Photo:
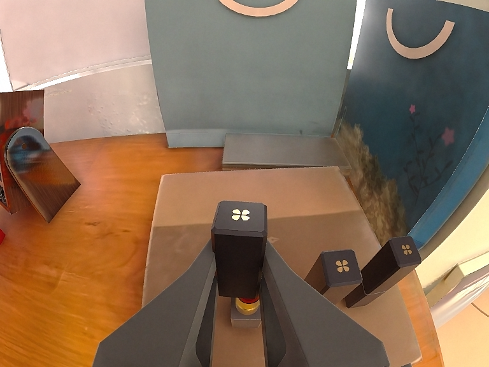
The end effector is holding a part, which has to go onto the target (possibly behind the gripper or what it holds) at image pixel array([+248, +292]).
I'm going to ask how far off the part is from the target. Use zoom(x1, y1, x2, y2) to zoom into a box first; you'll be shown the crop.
zoom(170, 190, 290, 310)
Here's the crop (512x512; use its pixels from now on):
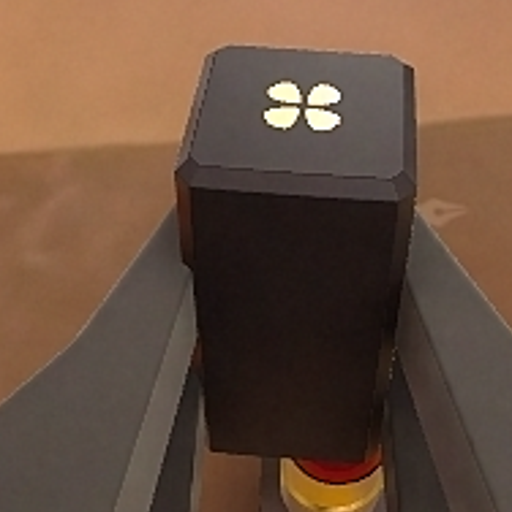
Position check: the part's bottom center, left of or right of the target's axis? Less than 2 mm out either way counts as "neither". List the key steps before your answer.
Bottom at (294, 387), target at (337, 437)
Gap along the axis ≈ 8.5 mm
Pushed straight on, it lands at (294, 411)
Its miss has a component of 45.5 px left
Scale that way ≈ 7.91 px/mm
Offset = 45.5 / 7.91 = 5.8 mm
Final answer: left
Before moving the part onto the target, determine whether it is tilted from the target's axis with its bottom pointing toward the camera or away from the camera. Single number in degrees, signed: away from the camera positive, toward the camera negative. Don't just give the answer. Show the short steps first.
Bottom at (294, 387)
30 mm back along its center line: (299, 214)
If it were straight, that would be at (296, 272)
The difference has a component of 61.7 px away from the camera
At about 8.81 px/mm, that's 61.7 / 8.81 = 7.0 mm
Its tail end leans asin(7.0 / 30) = 13° that way, so its bottom points toward the camera
Final answer: -13
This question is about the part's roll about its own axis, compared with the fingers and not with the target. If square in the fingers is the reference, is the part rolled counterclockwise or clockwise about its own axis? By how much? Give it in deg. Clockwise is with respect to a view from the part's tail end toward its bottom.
clockwise, 5°
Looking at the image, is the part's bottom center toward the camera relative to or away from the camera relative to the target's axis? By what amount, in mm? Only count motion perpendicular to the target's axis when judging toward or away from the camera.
away, 3.2 mm
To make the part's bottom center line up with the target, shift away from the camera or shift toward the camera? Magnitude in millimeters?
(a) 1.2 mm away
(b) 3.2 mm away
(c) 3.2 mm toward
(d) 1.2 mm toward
c
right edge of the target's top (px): (390, 440)
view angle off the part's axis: 35°
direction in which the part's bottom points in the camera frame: [-0.03, 0.86, 0.50]
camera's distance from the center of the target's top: 12.7 cm
